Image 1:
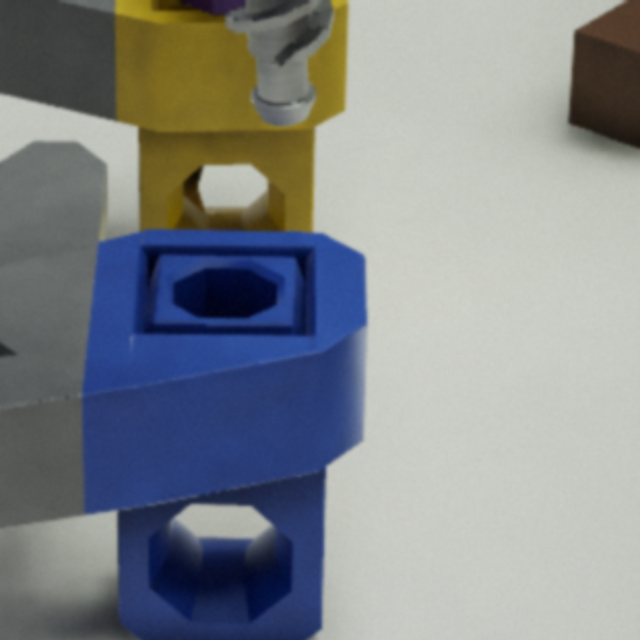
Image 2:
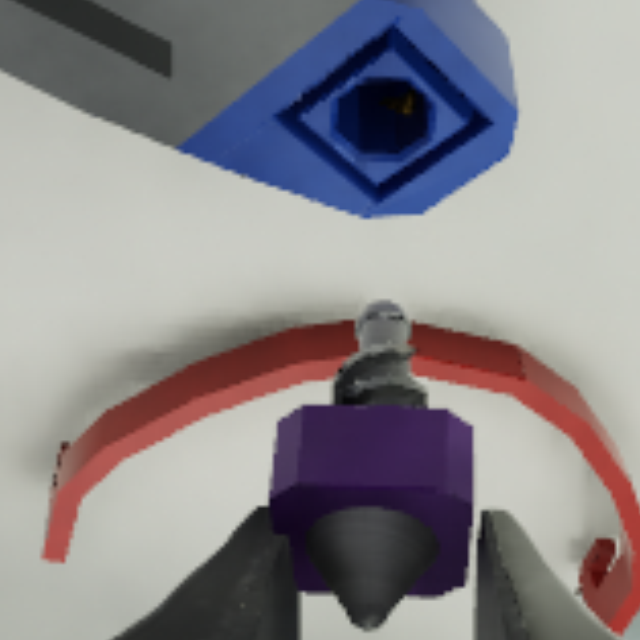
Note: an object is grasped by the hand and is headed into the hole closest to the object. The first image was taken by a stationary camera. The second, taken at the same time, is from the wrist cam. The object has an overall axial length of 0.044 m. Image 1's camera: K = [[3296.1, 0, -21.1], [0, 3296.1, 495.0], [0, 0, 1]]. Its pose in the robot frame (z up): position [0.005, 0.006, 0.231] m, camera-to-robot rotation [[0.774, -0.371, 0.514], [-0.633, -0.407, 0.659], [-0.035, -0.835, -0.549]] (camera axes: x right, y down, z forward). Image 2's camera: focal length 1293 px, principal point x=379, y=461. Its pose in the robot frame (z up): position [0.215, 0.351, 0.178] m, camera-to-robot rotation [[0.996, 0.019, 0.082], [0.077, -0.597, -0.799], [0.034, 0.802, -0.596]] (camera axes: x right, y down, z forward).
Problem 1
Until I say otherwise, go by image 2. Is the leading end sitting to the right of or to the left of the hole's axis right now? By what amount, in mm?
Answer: left, 1.1 mm

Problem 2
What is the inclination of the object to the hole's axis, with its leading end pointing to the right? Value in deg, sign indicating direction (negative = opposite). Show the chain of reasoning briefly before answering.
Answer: Leading end at x=384, y=313
30 mm back along its center line: x=373, y=514
If it were straight, that would be at x=393, y=515
The difference has a component of 20.7 px to the left
At about 9.24 px/mm, that's 20.7 / 9.24 = 2.2 mm
Its back end leans asin(2.2 / 30) = 4° that way, so its leading end points to the right
Answer: 4

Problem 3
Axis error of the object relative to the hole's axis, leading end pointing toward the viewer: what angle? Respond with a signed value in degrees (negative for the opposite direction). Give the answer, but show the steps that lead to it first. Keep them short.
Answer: If it were straight, the object would be seen about 47° from end-on
It's seen about 46° from end-on
Its back end leans 47 - 46 = 1° toward the viewer, so its leading end points away from the viewer
Answer: -1

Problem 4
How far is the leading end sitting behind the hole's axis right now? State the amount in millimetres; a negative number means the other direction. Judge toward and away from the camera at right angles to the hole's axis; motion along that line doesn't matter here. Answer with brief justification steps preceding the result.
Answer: Image 2: leading end at x=384, y=313, hole at x=383, y=120
Image 1: leading end at x=284, y=116, hole at x=224, y=288
Let g be the gap along the axis, d the offset away from image 2's camera, and s the offset to the right in image 2
s ≈ -1.1 mm
In image 2 it looks 22.9 mm out along the axis: 0.62 g + 0.78 d = 22.9
In image 1 it looks 18.5 mm out along the axis: 0.87 g - 0.32 d + 0.38 s = 18.5
Solving: g = 25.2 mm, d = 9.3 mm
Answer: 9.3

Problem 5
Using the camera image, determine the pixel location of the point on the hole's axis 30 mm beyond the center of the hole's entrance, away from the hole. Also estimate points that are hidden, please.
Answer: x=392, y=288

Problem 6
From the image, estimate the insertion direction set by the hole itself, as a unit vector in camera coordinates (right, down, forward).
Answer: [-0.03, -0.80, 0.60]

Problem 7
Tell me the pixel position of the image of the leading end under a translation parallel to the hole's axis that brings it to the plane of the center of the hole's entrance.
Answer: x=377, y=176

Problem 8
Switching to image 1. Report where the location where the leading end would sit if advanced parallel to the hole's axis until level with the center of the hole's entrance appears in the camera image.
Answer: x=281, y=318
